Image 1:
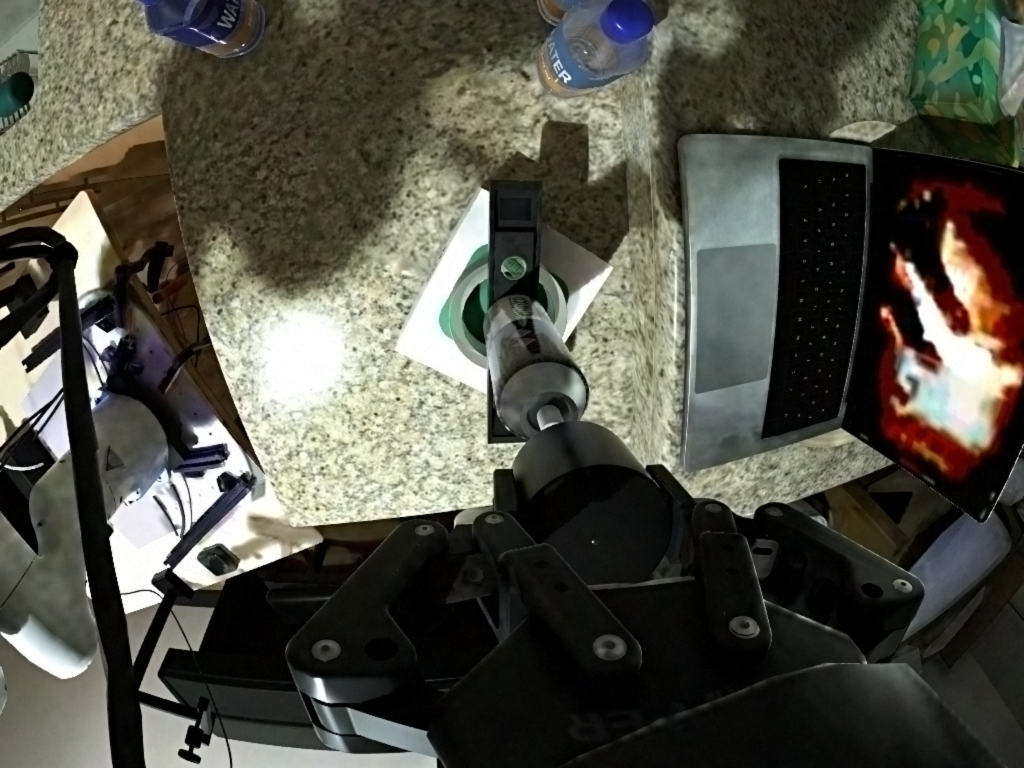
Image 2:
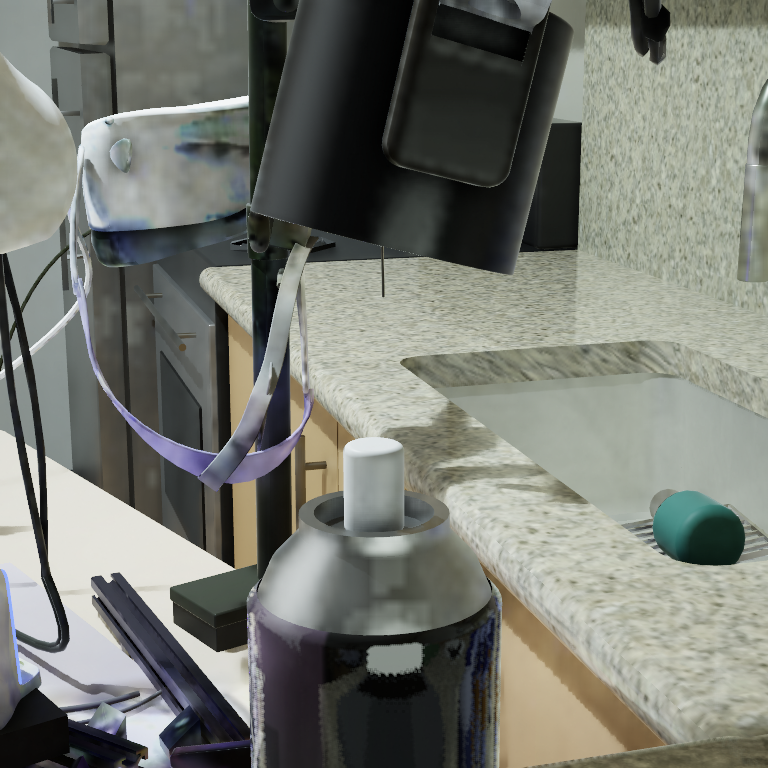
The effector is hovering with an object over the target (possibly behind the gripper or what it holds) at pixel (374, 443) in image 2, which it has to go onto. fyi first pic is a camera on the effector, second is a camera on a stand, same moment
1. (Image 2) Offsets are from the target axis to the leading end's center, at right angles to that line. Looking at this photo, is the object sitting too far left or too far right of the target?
It's sitting too far right.
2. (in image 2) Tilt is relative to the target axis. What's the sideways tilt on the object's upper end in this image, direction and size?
Right, 14°
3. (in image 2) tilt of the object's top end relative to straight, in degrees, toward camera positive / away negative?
-7°
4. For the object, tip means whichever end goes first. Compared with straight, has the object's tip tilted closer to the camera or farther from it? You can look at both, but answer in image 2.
Closer to the camera.
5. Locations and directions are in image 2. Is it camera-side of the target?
No.
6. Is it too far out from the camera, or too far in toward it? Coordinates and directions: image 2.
Too far out from the camera, 0.8 mm.
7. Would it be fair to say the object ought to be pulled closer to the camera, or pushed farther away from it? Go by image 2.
pulled
